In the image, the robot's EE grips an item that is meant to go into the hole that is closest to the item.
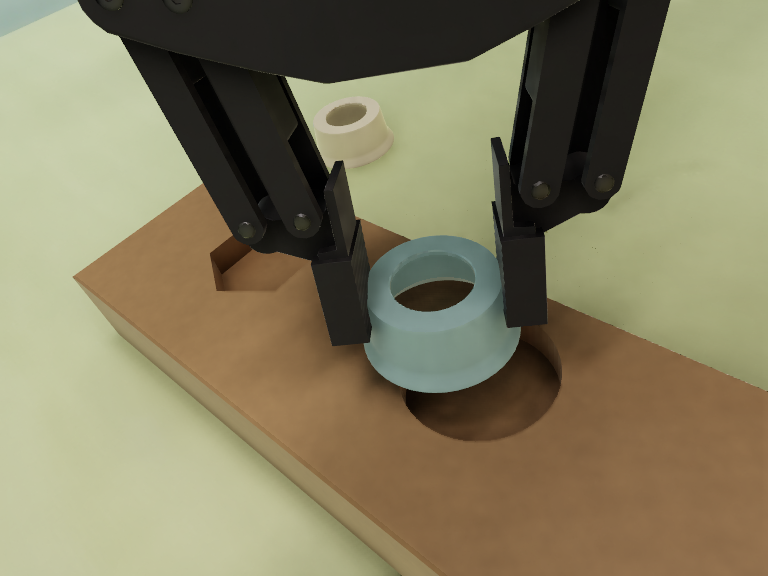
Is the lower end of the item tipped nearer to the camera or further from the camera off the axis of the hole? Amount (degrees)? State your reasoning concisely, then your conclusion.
If it were straight, the item would be seen about 40° from end-on
It's seen about 42° from end-on
Its top leans 42 - 40 = 2° further from the camera, so its lower end points nearer to the camera
=> 2 degrees nearer
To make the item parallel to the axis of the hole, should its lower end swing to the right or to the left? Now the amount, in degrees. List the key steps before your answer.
Lower end at [440, 328]
10 mm back along its center line: [435, 298]
If it were straight, that would be at [434, 299]
The difference has a component of 1.1 px to the right
At about 4.63 px/mm, that's 1.1 / 4.63 = 0.2 mm
Its top leans asin(0.2 / 10) = 1° that way, so its lower end points to the left
=> 1 degree right
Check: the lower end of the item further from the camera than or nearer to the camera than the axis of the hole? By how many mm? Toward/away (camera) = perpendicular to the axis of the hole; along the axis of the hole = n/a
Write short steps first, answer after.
Lower end at [440, 328], hole at [477, 368]
Gap along the axis ≈ 6.9 mm
Pushed straight in, it lands at [444, 347]
Its miss has a component of 26.5 px further from the camera
Scale that way ≈ 3.48 px/mm
Offset = 26.5 / 3.48 = 7.6 mm
=> 7.6 mm further
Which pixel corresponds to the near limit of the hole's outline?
[492, 440]
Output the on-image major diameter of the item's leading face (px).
158
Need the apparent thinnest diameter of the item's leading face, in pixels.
118
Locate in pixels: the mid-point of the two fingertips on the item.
[435, 307]
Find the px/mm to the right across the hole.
4.5
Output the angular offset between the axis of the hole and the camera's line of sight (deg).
36
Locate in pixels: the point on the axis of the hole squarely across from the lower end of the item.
[474, 350]
